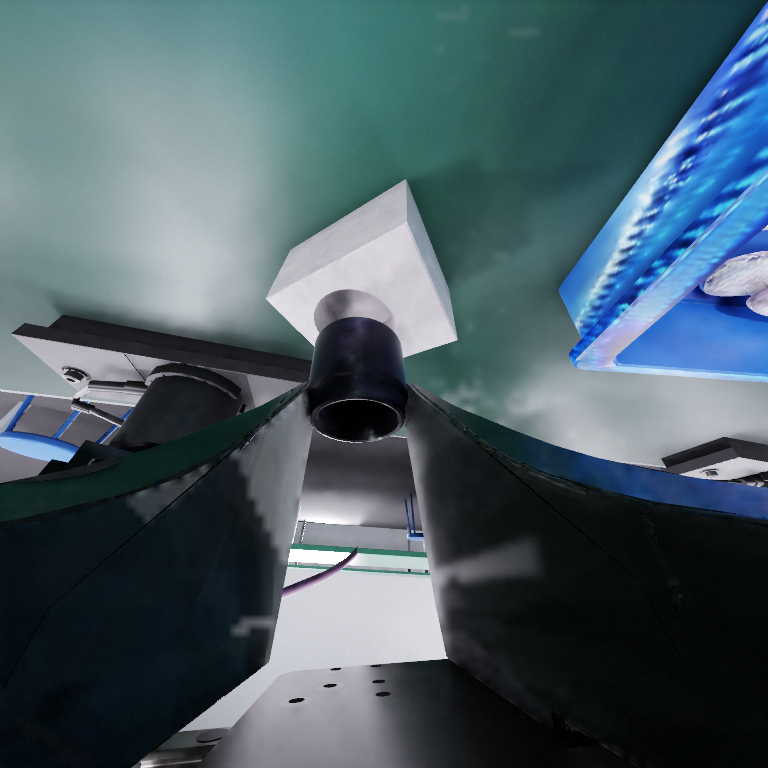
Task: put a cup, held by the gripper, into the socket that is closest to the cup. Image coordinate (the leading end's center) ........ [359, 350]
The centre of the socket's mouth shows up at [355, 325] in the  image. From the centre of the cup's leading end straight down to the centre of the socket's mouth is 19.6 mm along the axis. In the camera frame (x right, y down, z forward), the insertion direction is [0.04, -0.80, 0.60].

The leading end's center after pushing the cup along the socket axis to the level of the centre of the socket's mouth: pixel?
[363, 320]
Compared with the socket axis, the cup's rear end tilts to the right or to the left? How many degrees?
6° right
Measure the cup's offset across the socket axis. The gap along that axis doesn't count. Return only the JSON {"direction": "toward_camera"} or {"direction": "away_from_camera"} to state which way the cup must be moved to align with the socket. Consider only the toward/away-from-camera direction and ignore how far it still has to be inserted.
{"direction": "away_from_camera"}
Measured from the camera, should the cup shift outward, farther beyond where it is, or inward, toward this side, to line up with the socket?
Outward
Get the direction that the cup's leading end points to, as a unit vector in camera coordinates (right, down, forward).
[-0.06, -0.80, 0.60]
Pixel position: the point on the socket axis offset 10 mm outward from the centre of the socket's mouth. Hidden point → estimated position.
[352, 339]
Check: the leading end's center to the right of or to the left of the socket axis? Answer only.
Right
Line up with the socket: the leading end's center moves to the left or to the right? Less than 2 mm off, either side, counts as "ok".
Left
